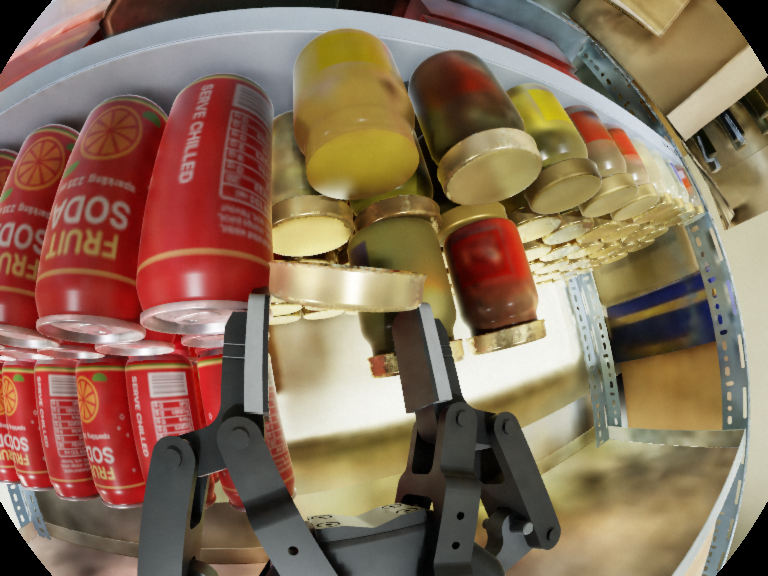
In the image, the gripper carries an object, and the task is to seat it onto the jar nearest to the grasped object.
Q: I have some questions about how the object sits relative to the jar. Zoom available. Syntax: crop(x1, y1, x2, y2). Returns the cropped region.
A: crop(210, 70, 480, 340)
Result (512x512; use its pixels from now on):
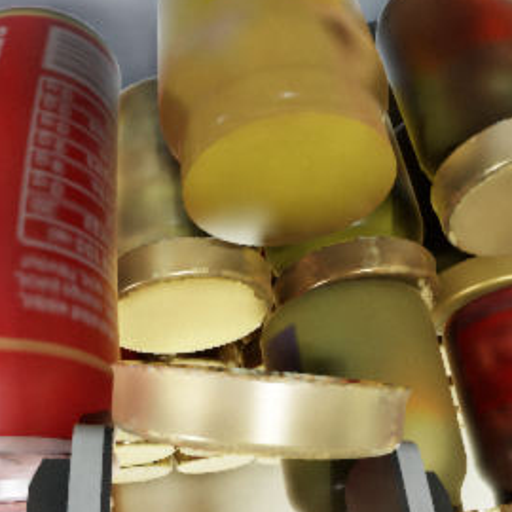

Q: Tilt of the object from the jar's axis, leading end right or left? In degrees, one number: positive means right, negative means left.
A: +15

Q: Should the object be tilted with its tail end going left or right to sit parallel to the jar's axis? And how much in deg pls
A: Right, 15°

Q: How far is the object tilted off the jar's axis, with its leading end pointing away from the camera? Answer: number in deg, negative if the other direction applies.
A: -19

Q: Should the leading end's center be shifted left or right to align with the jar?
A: Right

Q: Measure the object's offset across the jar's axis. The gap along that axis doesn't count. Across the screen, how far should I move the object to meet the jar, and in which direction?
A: 11 mm to the right
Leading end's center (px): (261, 372)
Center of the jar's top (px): (291, 188)
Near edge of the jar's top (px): (284, 114)
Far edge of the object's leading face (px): (279, 371)
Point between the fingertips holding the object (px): (245, 475)
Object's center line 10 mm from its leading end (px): (256, 430)
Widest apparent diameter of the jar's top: 217 px
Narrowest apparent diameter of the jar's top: 127 px
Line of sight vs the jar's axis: 53°
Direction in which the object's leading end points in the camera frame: [0.09, -0.99, -0.08]
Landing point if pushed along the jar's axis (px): (235, 194)
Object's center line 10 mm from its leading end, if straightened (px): (270, 428)
